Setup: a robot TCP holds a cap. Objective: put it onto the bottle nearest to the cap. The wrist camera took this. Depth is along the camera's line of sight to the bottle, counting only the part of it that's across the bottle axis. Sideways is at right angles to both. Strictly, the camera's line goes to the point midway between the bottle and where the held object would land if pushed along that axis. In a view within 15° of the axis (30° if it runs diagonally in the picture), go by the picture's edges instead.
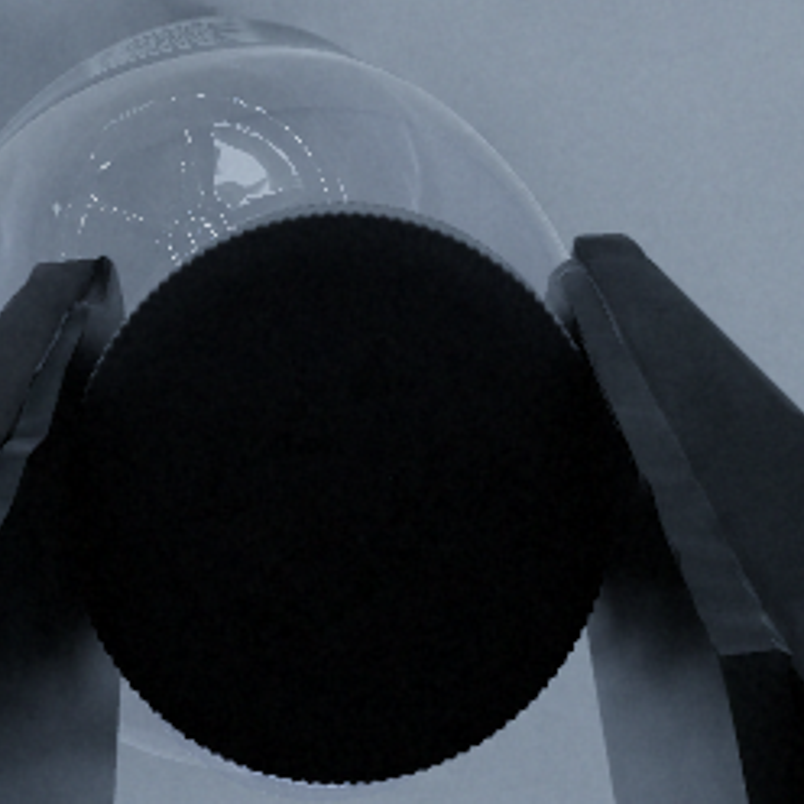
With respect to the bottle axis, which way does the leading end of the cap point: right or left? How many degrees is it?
5° right
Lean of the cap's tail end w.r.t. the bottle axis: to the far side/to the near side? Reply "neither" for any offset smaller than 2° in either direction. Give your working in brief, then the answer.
If it were straight, the cap would be seen about 15° from end-on
It's seen about 7° from end-on
Its tail end leans 15 - 7 = 8° to the near side, so its leading end points to the far side
So: Near side
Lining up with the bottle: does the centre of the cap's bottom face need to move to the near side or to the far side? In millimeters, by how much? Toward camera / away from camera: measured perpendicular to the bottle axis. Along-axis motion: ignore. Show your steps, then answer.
Leading end at [344, 460], bottle at [336, 588]
Gap along the axis ≈ 6.8 mm
Pushed straight on, it lands at [330, 434]
Its miss has a component of 140.7 px to the near side
Scale that way ≈ 16.21 px/mm
Offset = 140.7 / 16.21 = 8.7 mm
So: 8.7 mm to the far side
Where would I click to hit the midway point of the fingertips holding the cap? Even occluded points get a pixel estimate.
[331, 217]
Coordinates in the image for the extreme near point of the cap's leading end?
[241, 224]
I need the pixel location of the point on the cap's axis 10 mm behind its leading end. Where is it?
[341, 485]
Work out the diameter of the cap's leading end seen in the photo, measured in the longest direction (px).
528
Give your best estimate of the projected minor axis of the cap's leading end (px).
506
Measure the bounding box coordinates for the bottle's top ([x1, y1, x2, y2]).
[135, 386, 531, 794]
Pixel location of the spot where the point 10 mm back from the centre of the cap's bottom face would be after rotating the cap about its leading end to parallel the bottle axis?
[365, 504]
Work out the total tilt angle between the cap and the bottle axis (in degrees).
10
